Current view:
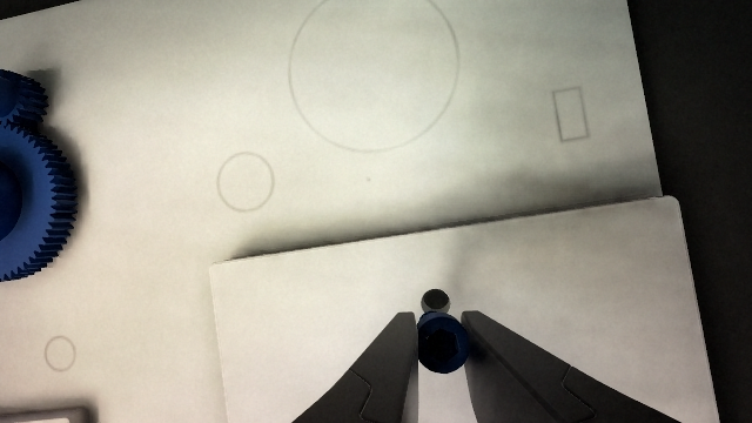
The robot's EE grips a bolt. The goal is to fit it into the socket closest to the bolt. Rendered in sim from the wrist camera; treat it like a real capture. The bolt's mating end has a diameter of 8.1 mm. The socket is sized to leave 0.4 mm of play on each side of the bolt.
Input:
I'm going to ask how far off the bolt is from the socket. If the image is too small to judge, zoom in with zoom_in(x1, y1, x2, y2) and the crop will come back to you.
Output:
zoom_in(380, 250, 500, 370)
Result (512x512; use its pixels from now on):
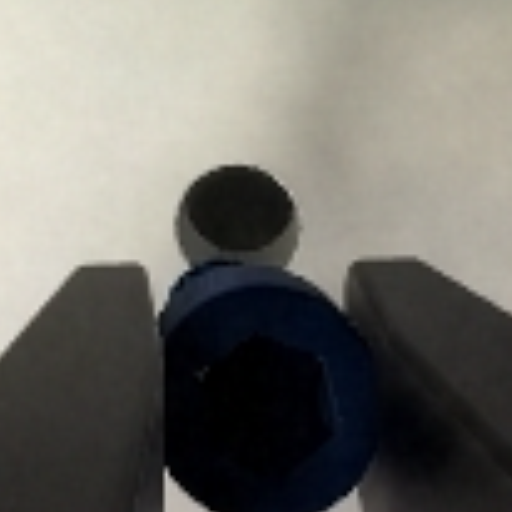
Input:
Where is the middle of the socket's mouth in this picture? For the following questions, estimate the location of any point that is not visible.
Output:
(237, 226)
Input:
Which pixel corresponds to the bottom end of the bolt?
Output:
(222, 318)
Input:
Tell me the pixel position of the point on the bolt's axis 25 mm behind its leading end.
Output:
(259, 392)
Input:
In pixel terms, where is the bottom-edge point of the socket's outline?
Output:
(238, 288)
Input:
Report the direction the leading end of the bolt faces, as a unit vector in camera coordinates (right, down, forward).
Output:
[0.05, 0.10, 0.99]
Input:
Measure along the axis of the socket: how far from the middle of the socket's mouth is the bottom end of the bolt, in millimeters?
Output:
Hard to tell from nearly end-on: roughly 8 to 24 mm. A look from the side would settle it.
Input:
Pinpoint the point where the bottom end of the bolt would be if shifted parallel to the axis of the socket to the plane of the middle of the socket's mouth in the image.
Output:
(224, 283)
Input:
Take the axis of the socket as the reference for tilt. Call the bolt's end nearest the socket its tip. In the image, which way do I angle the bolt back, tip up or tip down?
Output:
Tip up
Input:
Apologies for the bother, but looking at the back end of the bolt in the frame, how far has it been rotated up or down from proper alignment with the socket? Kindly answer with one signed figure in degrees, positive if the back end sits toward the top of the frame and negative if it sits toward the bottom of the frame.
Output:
+4°
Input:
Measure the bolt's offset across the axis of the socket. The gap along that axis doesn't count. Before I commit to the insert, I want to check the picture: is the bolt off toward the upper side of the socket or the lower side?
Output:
It's off toward the lower side in the picture.
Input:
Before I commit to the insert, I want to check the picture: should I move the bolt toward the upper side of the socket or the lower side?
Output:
Move it toward the upper side in the picture.
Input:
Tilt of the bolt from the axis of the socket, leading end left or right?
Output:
Left
